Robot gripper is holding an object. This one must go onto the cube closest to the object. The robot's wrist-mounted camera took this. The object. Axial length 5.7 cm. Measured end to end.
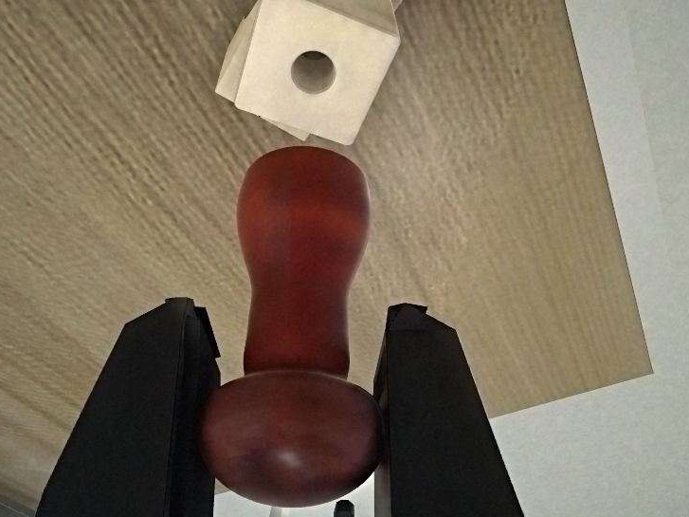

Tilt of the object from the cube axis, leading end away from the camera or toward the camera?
toward
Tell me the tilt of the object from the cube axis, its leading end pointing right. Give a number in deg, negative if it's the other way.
1
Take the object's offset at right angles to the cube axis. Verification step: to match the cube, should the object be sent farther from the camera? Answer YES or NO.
NO
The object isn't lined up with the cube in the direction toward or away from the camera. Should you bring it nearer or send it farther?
Nearer
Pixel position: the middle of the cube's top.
(313,74)
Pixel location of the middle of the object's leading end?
(306,187)
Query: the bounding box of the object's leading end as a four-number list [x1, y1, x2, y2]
[242, 143, 368, 223]
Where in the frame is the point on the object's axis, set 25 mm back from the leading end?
(299,302)
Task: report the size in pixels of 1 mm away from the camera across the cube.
4.3
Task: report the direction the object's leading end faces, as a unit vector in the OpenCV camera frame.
[0.01, -0.86, 0.51]
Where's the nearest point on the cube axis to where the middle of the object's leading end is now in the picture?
(310,151)
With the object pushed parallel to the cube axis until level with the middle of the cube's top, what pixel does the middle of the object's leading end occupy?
(309,107)
